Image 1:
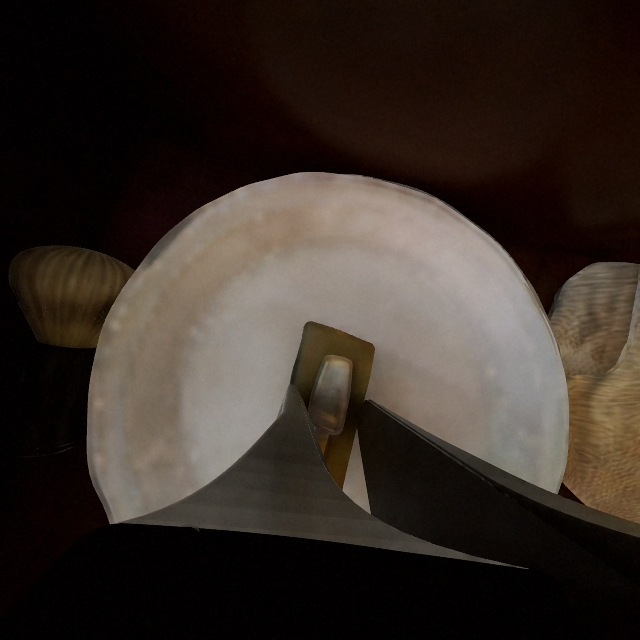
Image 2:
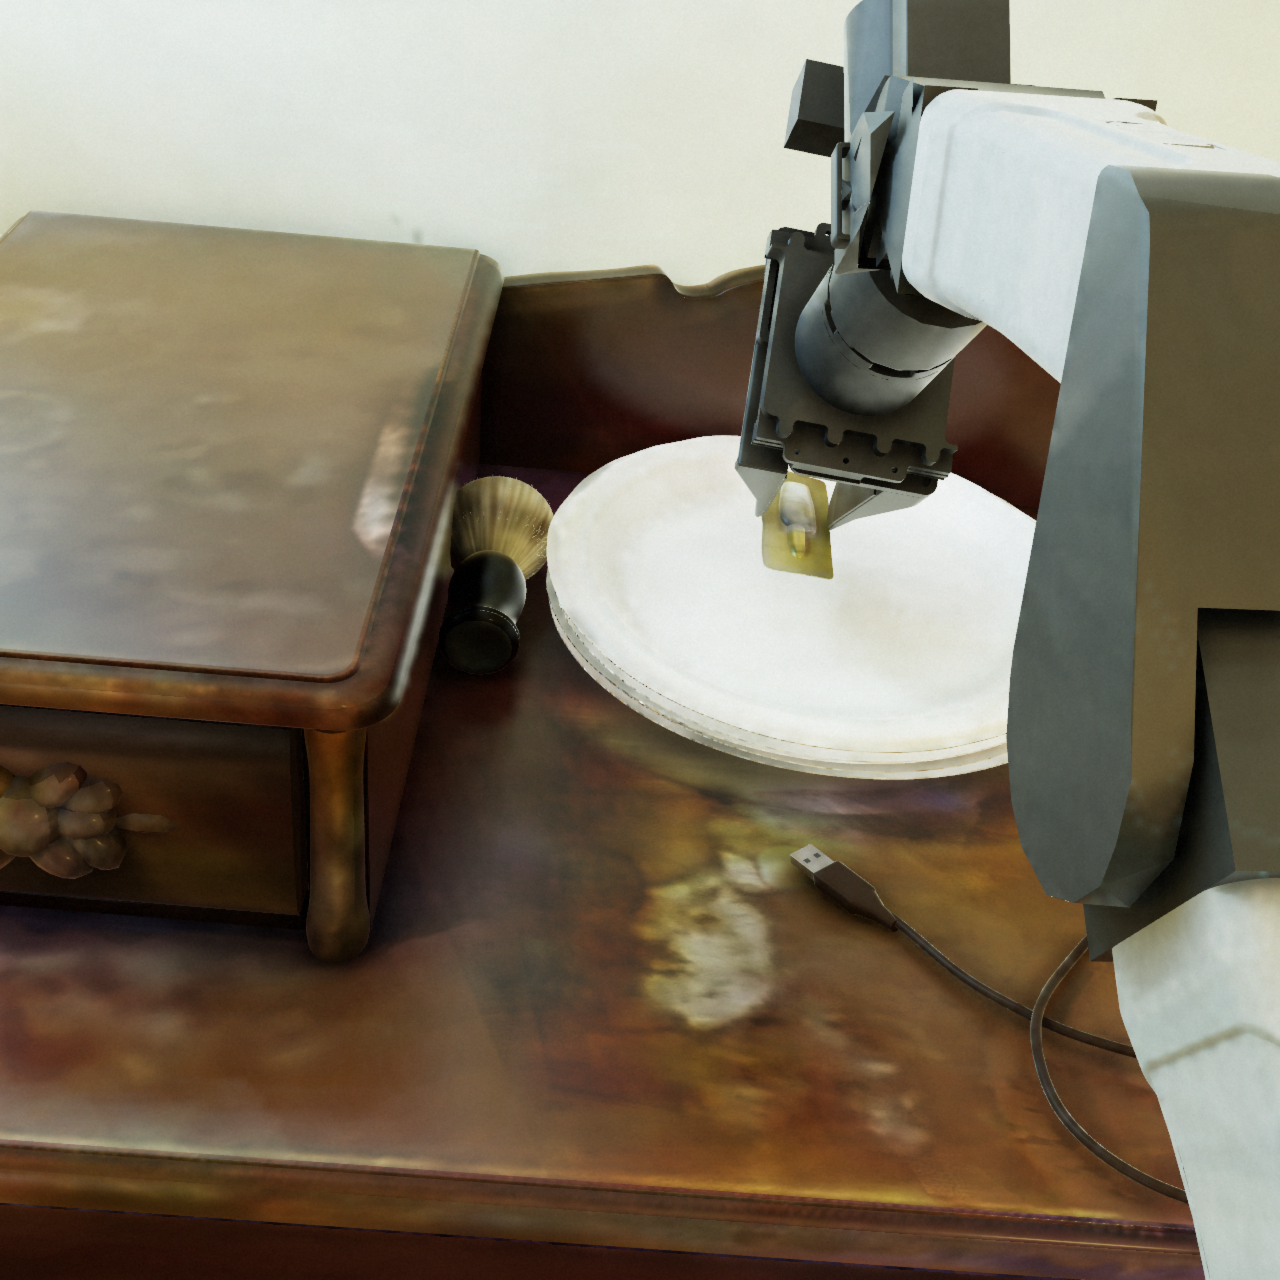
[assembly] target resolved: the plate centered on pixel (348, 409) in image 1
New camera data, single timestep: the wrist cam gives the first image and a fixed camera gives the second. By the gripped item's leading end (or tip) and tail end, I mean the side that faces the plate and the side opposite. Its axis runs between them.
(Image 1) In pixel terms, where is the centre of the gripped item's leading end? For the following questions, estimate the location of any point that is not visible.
(322, 411)

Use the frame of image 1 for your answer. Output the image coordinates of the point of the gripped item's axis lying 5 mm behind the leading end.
(325, 416)

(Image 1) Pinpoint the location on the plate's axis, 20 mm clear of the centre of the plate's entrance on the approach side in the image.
(357, 418)

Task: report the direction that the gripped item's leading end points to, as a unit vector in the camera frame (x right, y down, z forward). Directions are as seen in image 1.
[-0.18, -0.06, 0.98]

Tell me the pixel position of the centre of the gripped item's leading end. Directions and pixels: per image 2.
(793, 521)

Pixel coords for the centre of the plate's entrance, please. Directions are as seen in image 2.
(823, 574)

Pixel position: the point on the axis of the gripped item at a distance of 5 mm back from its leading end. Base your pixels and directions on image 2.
(796, 513)

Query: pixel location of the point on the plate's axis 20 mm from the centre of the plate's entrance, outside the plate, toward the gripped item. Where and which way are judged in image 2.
(830, 537)

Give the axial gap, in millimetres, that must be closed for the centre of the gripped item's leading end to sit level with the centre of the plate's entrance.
26.0 mm

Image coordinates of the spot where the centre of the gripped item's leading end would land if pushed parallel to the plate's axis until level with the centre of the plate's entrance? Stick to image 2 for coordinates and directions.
(785, 569)

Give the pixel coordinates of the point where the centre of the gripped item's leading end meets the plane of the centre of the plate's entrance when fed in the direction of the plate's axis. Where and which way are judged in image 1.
(317, 400)

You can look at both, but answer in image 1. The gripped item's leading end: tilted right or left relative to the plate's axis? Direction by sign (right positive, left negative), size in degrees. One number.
-5

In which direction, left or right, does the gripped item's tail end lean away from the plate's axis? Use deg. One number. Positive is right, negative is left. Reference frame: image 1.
+5

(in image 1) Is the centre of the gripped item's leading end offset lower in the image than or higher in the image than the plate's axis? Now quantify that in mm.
4.9 mm higher

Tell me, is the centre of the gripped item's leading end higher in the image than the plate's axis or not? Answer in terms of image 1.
Yes

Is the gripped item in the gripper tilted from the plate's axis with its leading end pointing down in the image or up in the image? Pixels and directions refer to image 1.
Up

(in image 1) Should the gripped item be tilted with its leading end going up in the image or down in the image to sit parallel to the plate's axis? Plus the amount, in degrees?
10° down
